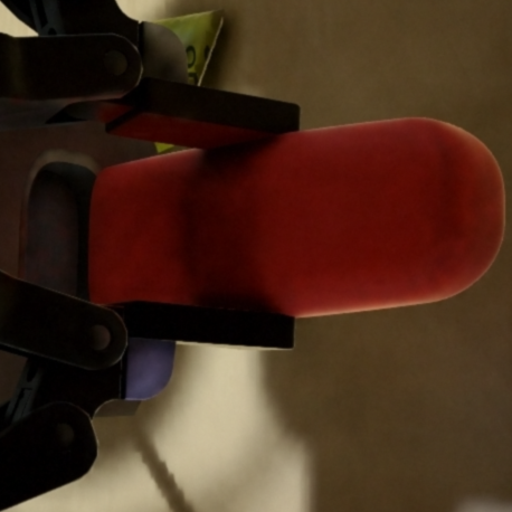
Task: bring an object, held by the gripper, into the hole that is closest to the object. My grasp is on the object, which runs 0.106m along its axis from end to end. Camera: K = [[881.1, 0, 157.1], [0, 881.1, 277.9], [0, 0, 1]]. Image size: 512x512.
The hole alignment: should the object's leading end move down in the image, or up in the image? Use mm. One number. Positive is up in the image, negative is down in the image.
-1
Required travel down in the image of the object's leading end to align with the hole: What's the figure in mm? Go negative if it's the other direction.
1
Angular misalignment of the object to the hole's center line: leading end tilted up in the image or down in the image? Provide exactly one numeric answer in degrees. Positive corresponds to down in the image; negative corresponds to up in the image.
1.1
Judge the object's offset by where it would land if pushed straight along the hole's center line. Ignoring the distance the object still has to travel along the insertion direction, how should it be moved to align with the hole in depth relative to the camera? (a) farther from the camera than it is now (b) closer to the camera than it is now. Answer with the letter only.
b
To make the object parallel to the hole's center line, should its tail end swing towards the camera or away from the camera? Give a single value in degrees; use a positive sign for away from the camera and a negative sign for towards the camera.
0.5
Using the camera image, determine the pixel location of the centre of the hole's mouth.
[67, 255]
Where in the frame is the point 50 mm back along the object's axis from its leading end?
[255, 229]
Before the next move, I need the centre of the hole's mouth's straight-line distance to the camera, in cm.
22.6 cm
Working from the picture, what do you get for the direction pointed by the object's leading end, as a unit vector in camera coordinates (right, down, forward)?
[-0.64, 0.05, 0.77]
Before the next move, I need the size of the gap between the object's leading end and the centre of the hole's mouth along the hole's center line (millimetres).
2 mm
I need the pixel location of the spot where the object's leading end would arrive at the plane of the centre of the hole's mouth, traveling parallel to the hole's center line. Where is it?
[113, 247]
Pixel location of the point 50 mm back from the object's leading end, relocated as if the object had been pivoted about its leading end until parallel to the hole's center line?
[256, 233]
